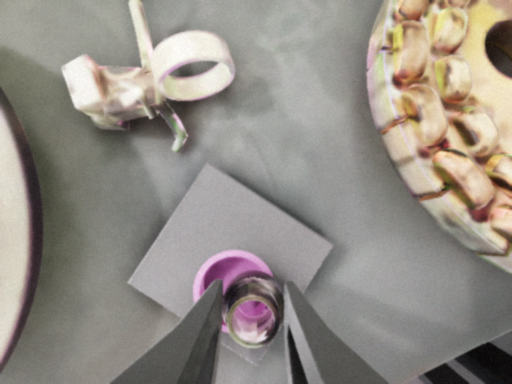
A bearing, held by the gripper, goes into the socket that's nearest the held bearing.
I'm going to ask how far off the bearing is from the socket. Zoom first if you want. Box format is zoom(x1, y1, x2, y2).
zoom(150, 194, 340, 384)
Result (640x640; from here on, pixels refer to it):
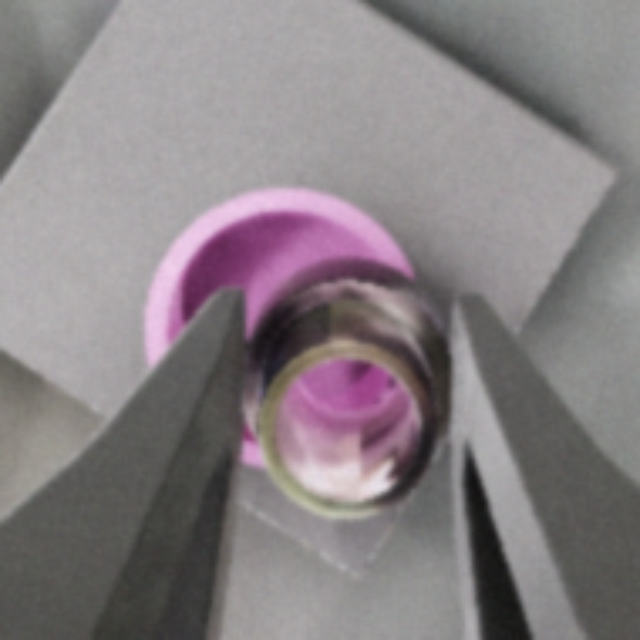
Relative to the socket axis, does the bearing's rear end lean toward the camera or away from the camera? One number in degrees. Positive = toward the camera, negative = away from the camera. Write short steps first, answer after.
If it were straight, the bearing would be seen about 21° from end-on
It's seen about 22° from end-on
Its rear end leans 22 - 21 = 1° away from the camera, so its leading end points toward the camera
Final answer: -1
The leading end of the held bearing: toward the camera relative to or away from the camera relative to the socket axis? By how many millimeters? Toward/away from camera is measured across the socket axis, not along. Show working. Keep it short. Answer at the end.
Leading end at (348, 355), socket at (284, 328)
Gap along the axis ≈ 3.8 mm
Pushed straight in, it lands at (348, 344)
Its miss has a component of 13.2 px away from the camera
Scale that way ≈ 7.95 px/mm
Offset = 13.2 / 7.95 = 1.7 mm
Final answer: 1.7 mm away
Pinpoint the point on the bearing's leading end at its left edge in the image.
(247, 350)
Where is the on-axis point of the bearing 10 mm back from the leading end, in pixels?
(347, 391)
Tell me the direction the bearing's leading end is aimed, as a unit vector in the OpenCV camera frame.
[0.00, -0.01, 1.00]
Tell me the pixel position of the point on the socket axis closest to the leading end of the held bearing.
(283, 339)
